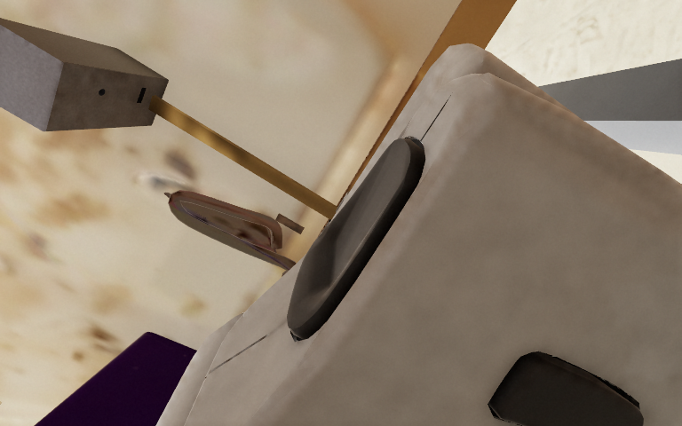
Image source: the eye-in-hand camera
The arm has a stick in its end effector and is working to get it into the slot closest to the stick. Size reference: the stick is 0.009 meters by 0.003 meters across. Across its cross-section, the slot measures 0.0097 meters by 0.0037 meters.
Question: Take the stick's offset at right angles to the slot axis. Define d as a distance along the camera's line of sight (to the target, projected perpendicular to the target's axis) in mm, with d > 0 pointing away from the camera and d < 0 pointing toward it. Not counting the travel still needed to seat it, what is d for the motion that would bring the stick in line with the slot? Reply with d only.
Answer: -3.2
